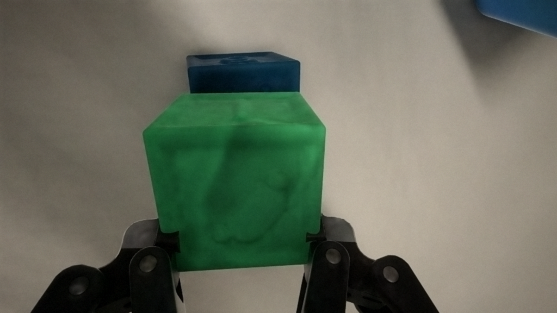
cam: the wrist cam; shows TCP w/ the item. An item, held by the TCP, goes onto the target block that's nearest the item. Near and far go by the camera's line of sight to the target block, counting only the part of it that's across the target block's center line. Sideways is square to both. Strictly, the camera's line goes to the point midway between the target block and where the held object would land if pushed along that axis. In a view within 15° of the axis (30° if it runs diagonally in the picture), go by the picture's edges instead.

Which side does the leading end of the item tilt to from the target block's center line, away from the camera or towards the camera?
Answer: Away
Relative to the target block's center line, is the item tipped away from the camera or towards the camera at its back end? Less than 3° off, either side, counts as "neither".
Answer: Towards
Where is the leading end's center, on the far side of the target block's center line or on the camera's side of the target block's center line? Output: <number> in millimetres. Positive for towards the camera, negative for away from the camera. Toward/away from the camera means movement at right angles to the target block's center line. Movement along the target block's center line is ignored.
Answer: -7.0
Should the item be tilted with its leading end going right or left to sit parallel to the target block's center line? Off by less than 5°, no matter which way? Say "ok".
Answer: Left
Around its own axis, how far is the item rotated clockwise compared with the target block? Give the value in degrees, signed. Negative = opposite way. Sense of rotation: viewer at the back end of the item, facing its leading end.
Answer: 0.8
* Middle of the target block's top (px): (249, 119)
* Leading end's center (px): (243, 147)
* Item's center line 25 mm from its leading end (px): (242, 169)
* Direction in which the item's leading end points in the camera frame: [-0.08, -0.40, 0.91]
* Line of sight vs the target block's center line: 20.3°
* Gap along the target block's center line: 11.4 mm
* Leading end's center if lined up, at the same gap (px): (254, 126)
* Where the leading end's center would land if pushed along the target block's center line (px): (239, 139)
